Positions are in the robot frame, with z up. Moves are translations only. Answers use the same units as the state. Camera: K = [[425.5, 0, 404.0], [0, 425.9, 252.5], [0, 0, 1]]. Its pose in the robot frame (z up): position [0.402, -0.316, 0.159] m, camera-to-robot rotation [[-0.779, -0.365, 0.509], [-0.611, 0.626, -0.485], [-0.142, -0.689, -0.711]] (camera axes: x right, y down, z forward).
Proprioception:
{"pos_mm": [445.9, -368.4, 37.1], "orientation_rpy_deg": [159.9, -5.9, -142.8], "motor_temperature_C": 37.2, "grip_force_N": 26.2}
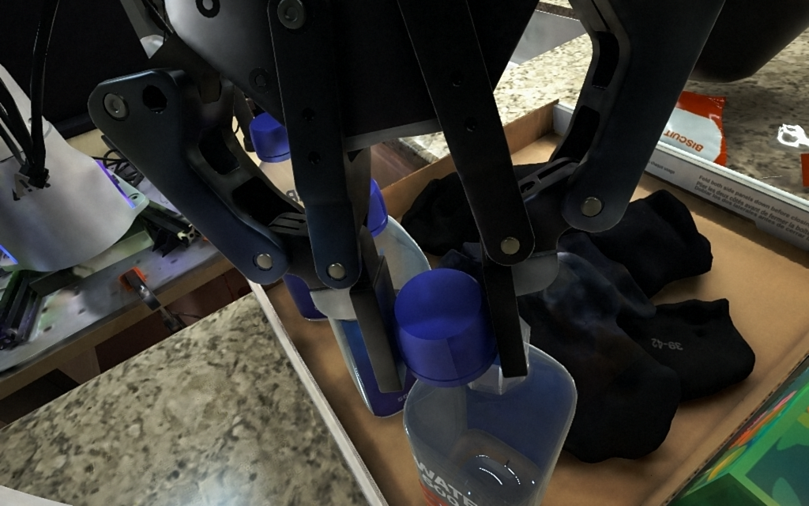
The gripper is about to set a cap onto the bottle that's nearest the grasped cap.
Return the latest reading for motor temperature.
37.2 C

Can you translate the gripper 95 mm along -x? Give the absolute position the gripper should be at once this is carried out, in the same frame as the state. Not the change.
[350.9, -368.4, 37.1]
